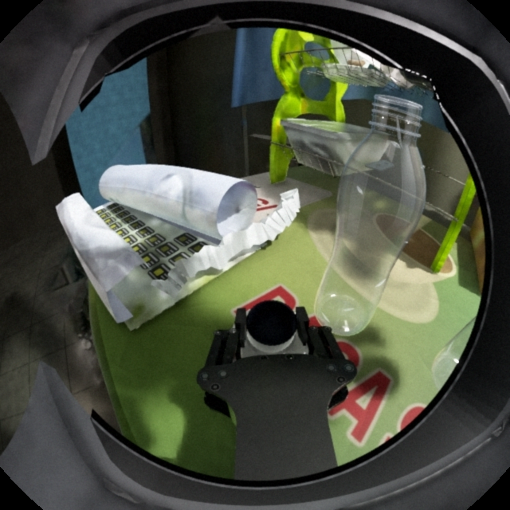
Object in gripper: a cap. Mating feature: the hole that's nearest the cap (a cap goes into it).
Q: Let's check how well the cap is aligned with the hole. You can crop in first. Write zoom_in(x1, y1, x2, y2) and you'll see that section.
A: zoom_in(220, 270, 320, 370)
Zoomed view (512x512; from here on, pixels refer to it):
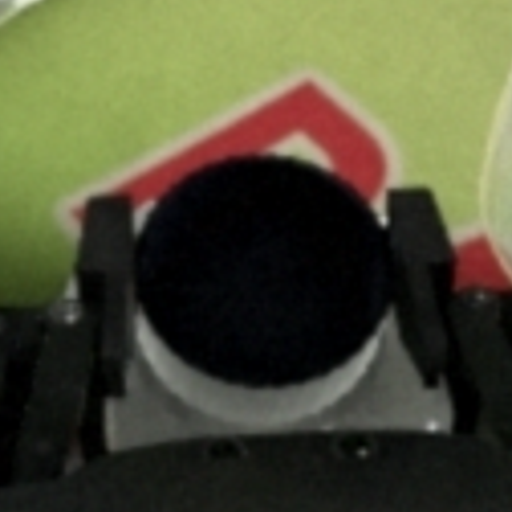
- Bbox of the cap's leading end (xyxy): [139, 209, 376, 426]
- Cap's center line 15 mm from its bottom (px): (263, 275)
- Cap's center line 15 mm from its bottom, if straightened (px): (262, 261)
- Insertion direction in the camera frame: [0.00, 0.79, 0.61]
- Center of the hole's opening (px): (257, 328)
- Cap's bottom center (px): (258, 313)
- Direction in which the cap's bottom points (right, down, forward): [0.01, 0.68, 0.74]
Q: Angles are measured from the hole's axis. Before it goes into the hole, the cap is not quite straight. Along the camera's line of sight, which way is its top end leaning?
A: Toward the camera
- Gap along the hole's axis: 5.9 mm
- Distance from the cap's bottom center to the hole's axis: 0.9 mm
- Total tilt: 9.6°
